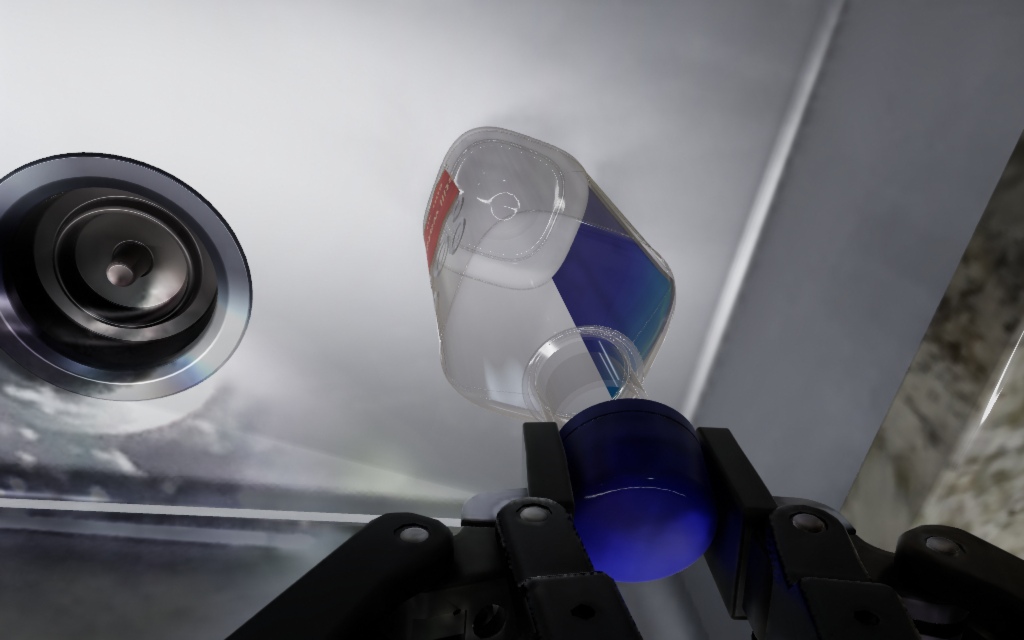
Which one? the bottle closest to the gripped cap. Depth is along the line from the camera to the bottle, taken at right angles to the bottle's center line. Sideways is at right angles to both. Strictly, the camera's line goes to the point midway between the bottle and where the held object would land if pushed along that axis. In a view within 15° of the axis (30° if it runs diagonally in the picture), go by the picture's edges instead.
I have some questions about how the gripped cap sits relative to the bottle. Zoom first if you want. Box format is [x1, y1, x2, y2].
[460, 280, 760, 580]
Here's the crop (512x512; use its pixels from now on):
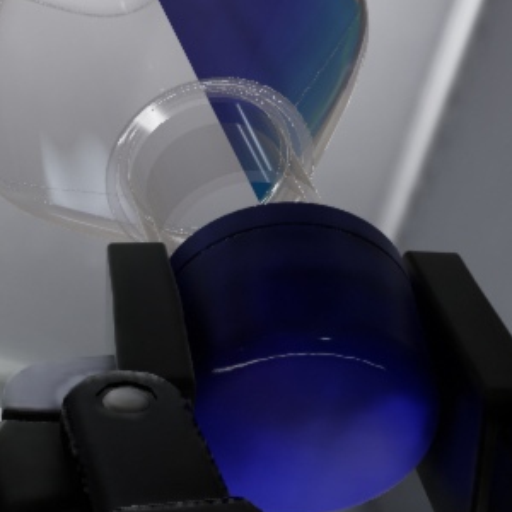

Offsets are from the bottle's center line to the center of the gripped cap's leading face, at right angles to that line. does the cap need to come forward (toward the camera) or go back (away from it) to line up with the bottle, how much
back, 6 mm

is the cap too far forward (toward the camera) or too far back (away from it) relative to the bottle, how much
too far forward, 6 mm

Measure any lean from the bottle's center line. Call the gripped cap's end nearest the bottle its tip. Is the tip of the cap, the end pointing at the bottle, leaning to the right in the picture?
Yes

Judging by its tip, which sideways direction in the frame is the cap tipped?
Right

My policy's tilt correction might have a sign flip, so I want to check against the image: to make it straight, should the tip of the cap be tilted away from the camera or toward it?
The tip should be tilted away from the camera.

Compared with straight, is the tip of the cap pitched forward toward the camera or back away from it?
The tip is pitched forward toward the camera.
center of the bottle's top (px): (244, 249)
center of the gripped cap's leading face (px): (281, 298)
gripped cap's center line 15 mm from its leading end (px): (296, 390)
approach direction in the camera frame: [-0.15, -0.43, 0.89]
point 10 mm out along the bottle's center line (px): (263, 291)
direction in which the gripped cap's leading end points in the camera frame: [0.00, -0.55, 0.83]
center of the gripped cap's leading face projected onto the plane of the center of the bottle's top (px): (239, 210)
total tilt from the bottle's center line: 12°
